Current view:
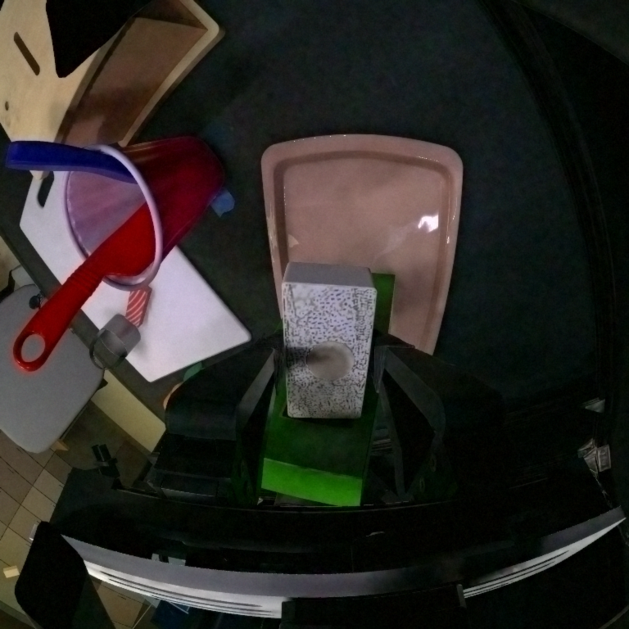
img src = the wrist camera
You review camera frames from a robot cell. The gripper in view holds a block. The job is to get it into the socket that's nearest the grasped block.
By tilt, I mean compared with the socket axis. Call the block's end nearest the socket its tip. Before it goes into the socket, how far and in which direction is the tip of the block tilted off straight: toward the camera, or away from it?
7° toward the camera

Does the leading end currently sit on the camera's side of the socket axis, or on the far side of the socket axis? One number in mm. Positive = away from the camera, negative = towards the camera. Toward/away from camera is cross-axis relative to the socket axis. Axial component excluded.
-0.7

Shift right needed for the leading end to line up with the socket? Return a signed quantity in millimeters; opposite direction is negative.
-1.7

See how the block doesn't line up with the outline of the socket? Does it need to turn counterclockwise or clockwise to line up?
clockwise

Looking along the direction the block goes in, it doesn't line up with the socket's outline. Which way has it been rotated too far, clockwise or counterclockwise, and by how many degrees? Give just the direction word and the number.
counterclockwise 14

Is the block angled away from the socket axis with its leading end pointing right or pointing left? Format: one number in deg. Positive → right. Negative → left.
-6

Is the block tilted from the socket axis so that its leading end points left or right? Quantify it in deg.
6 degrees left

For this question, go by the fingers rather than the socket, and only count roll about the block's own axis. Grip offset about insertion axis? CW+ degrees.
+2°

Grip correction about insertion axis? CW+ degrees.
-2°
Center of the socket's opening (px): (321,405)
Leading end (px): (324,403)
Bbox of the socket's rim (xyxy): [281, 384, 360, 429]
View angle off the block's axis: 44 degrees
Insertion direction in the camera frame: [0.08, 0.80, 0.60]
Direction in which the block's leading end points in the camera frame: [-0.01, 0.86, 0.50]
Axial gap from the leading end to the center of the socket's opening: 2.9 mm
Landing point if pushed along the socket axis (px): (324,406)
